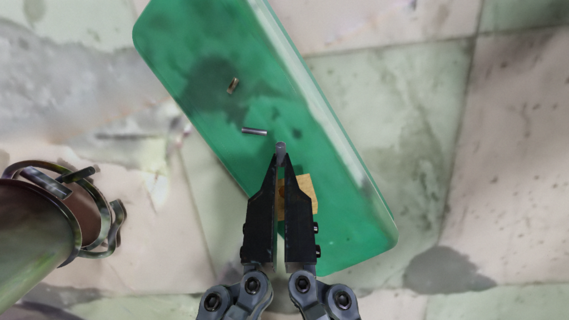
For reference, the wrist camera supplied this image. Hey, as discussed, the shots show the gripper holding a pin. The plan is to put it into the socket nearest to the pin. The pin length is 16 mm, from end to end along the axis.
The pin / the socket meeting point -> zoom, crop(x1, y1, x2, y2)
crop(250, 130, 350, 230)
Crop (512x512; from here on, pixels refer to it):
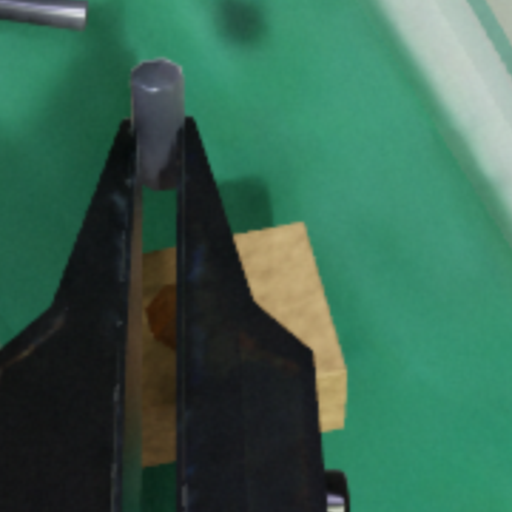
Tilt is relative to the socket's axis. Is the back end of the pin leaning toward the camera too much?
No
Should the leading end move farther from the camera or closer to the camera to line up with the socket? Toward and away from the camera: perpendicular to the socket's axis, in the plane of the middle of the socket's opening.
Closer
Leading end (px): x=161, y=174
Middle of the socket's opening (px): x=187, y=315
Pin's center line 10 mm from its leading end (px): x=158, y=112
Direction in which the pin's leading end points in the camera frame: [0.02, 0.68, 0.73]
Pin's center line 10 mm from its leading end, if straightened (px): x=151, y=119
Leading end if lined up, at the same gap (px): x=164, y=192
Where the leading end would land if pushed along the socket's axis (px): x=184, y=298
